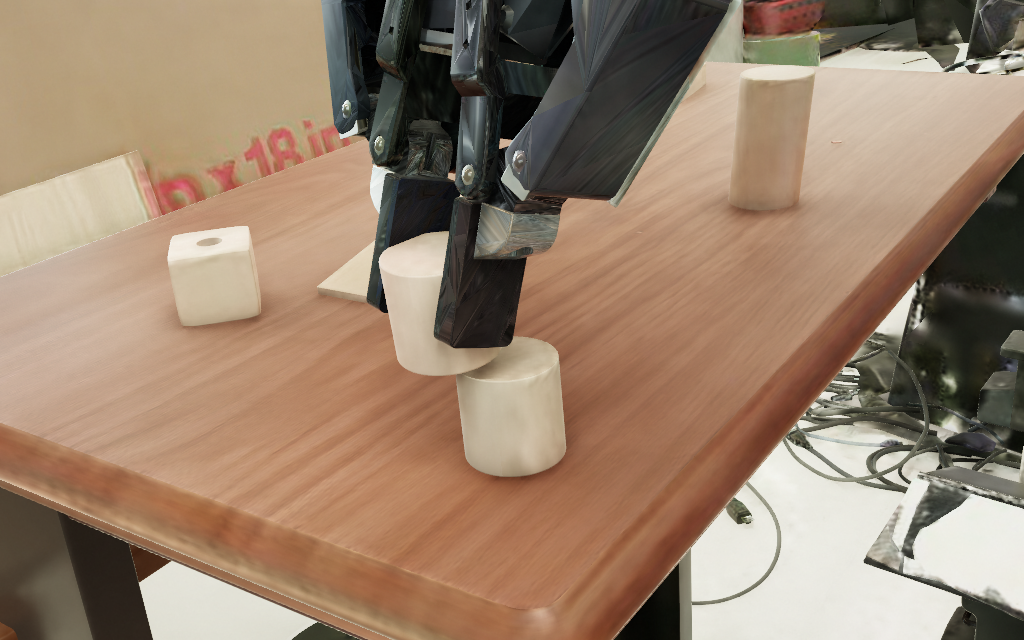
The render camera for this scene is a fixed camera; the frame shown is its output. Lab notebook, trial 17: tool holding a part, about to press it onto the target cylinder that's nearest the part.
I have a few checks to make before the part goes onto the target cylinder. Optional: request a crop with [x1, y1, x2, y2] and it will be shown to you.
[270, 160, 640, 530]
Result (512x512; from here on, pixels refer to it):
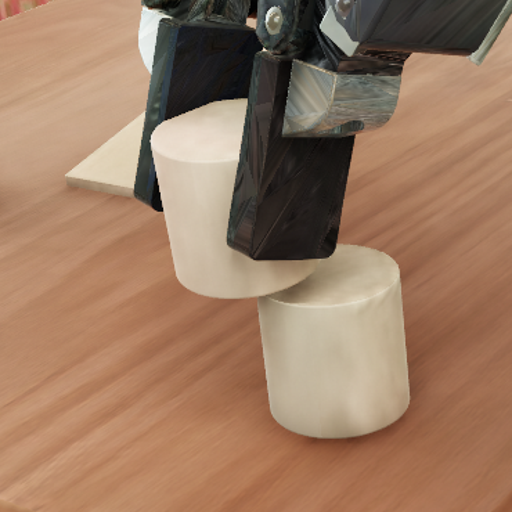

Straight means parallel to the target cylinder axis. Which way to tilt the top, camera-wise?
Away from the camera.

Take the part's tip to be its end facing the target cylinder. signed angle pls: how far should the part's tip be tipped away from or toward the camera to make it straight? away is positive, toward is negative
-3.4°

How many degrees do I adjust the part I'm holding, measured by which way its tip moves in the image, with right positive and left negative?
-2.5°

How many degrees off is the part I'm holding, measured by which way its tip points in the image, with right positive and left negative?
2.5°

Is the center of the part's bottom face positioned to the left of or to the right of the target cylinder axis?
Left

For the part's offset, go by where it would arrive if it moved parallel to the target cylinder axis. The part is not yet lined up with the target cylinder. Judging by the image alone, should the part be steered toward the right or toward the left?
Toward the right

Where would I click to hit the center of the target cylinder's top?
[326, 272]

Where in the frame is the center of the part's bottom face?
[249, 263]

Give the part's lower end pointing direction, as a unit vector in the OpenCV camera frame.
[0.11, 0.89, 0.45]

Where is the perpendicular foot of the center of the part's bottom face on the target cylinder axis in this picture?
[325, 258]

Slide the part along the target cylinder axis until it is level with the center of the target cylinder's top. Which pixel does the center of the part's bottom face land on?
[250, 278]
